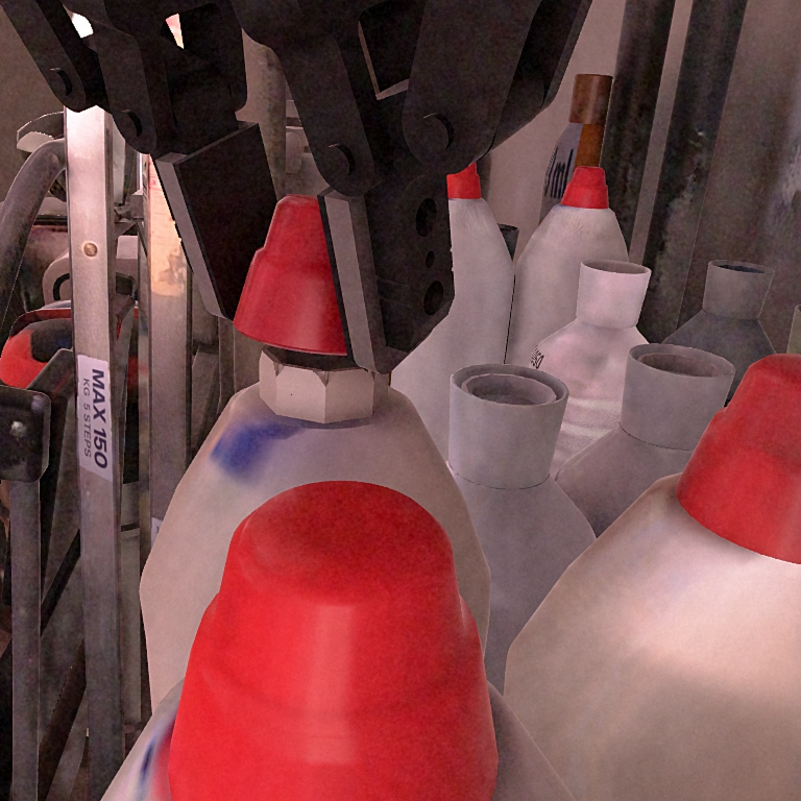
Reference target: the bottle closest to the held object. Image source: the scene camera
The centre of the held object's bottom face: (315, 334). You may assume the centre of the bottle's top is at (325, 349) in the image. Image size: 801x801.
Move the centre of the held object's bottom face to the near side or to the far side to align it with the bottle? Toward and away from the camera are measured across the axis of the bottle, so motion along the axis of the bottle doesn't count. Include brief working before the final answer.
Bottom at (315, 334), bottle at (325, 349)
Gap along the axis ≈ 4.5 mm
Pushed straight on, it lands at (315, 354)
Its miss has a component of 4.5 px to the near side
Scale that way ≈ 1.48 px/mm
Offset = 4.5 / 1.48 = 3.0 mm
So: far side

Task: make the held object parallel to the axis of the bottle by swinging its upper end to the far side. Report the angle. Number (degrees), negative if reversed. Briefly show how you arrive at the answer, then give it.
If it were straight, the held object would be seen about 72° from end-on
It's seen about 77° from end-on
Its upper end leans 77 - 72 = 5° to the far side, so its bottom points to the near side
So: -5

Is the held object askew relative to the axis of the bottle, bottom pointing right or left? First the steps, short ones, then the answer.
Bottom at (315, 334)
10 mm back along its center line: (320, 288)
If it were straight, that would be at (316, 288)
The difference has a component of 3.6 px right
At about 4.78 px/mm, that's 3.6 / 4.78 = 0.8 mm
Its upper end leans asin(0.8 / 10) = 5° that way, so its bottom points left
So: left
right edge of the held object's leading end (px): (396, 342)
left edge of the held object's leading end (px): (233, 325)
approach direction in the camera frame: [-0.07, 0.92, 0.38]
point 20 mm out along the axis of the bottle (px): (328, 260)
